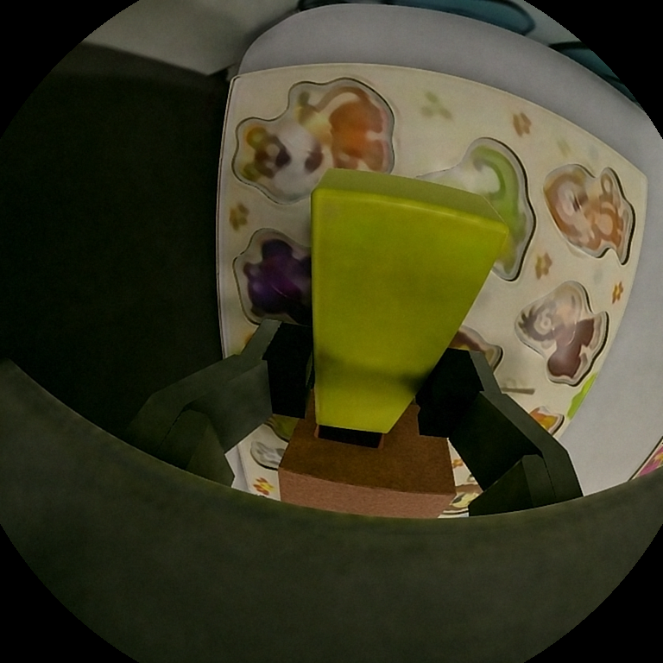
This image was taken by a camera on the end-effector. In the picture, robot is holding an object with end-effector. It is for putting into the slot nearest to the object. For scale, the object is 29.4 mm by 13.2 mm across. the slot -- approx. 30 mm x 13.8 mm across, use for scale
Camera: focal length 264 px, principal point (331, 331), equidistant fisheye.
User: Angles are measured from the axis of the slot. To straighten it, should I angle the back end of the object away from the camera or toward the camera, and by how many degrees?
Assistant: Away from the camera, 26 degrees
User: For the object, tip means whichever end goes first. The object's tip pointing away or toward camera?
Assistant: away
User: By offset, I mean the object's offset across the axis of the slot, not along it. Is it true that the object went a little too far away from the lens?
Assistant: No
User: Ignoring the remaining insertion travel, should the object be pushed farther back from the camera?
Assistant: Yes.
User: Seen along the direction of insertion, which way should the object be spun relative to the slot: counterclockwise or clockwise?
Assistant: It should be spun clockwise.
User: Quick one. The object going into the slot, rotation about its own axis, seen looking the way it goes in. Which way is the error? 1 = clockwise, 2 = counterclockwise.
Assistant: 2
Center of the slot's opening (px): (350, 432)
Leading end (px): (353, 415)
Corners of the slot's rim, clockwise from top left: (320, 415), (384, 426), (383, 449), (313, 436)
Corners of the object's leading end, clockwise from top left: (320, 395), (389, 404), (388, 434), (315, 424)
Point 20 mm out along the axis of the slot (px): (357, 397)
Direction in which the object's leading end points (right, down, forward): [-0.04, 0.63, 0.78]
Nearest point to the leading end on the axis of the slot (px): (354, 412)
